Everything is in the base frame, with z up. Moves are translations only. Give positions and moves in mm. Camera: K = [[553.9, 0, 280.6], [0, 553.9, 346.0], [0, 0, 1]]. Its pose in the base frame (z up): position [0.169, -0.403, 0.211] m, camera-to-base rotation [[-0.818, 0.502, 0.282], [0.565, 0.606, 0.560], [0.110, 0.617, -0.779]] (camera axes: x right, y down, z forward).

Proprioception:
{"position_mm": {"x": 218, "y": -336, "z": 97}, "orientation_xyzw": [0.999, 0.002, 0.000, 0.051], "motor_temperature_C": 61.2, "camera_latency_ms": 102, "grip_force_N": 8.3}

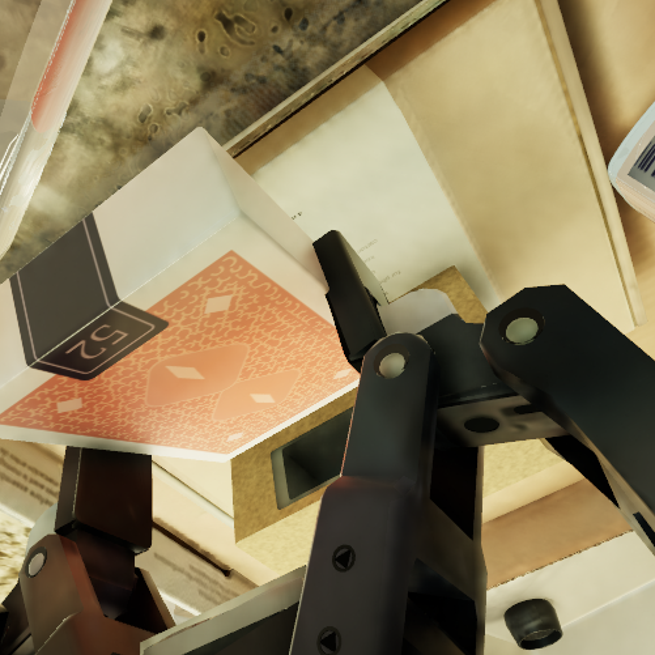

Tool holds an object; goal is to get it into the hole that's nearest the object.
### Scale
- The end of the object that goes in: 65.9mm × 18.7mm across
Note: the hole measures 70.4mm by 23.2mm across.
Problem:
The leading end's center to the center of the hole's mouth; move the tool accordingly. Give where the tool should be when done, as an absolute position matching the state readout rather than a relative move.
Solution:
{"x": 211, "y": -301, "z": 93}

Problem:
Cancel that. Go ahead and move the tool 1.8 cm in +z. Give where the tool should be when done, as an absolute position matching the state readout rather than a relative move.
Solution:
{"x": 218, "y": -336, "z": 115}
